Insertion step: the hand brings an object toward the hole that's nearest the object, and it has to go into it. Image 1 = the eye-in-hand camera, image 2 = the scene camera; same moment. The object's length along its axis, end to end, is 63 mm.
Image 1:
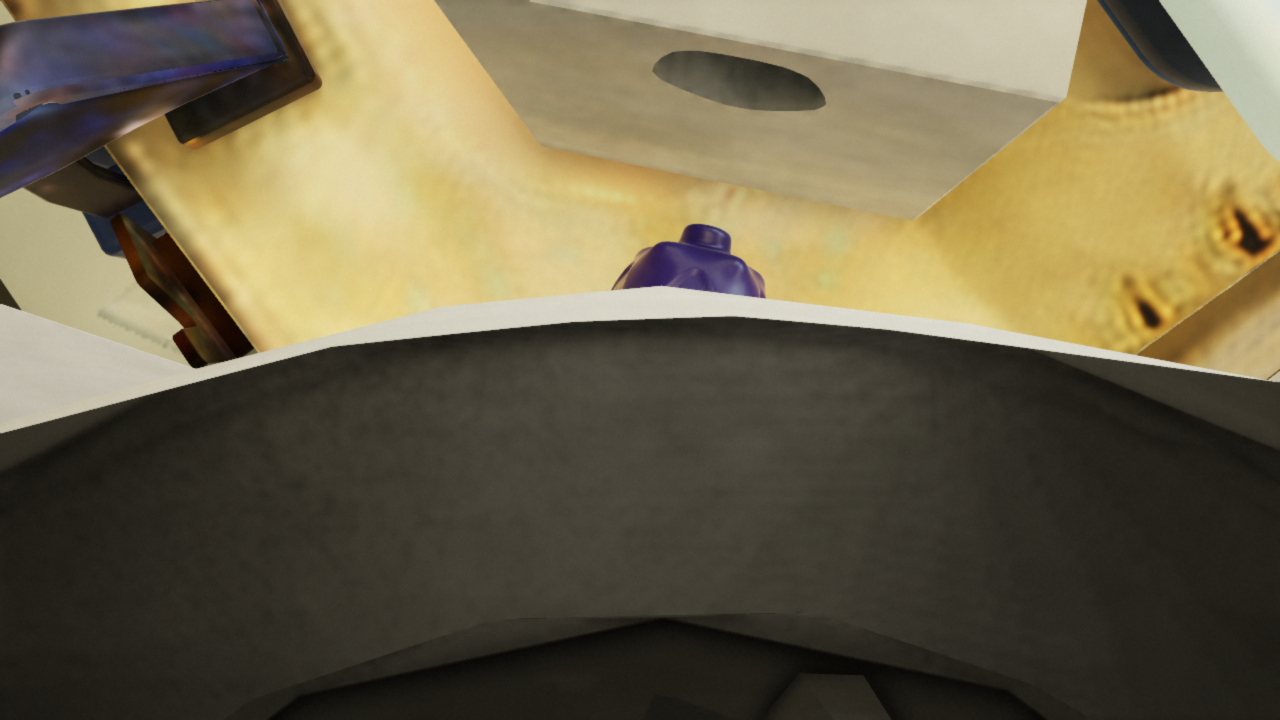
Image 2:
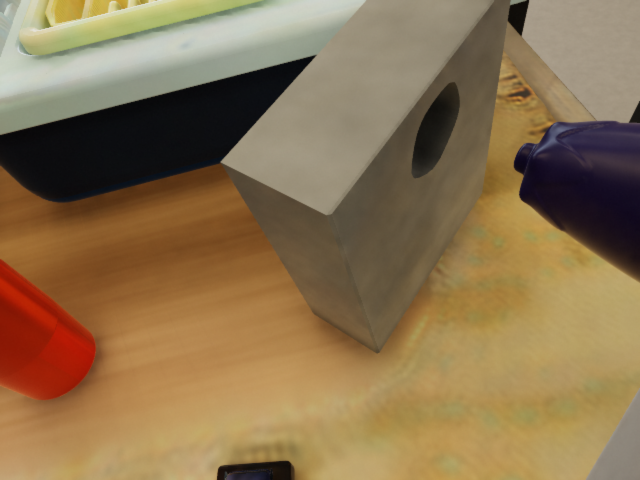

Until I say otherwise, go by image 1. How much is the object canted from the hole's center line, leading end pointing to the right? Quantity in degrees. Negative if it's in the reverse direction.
0.9

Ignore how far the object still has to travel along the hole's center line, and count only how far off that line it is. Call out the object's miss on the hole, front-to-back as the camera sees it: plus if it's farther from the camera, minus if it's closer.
-1.9 mm

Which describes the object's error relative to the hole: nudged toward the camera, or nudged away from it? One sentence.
It's nudged toward the camera.

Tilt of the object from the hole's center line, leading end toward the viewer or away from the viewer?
Away

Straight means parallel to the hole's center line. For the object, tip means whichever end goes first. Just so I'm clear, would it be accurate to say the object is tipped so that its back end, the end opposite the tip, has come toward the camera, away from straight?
Yes

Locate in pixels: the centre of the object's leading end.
(709, 226)

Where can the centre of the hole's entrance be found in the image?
(738, 83)

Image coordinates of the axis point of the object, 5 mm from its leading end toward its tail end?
(701, 260)

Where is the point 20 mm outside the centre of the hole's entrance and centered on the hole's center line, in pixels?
(710, 218)

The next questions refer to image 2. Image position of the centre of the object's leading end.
(517, 155)

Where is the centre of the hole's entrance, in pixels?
(436, 132)

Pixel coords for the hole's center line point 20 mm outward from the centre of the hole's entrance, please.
(509, 158)

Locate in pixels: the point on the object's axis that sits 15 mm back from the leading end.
(582, 176)

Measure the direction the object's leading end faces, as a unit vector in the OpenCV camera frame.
[-0.77, -0.41, 0.49]

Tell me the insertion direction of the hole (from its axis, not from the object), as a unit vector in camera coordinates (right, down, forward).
[-0.79, -0.42, 0.44]

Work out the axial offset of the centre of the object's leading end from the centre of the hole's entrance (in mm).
21.5

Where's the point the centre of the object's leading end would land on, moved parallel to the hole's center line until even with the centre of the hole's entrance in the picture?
(436, 127)

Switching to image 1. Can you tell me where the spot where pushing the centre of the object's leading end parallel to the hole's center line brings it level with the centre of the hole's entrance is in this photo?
(740, 80)
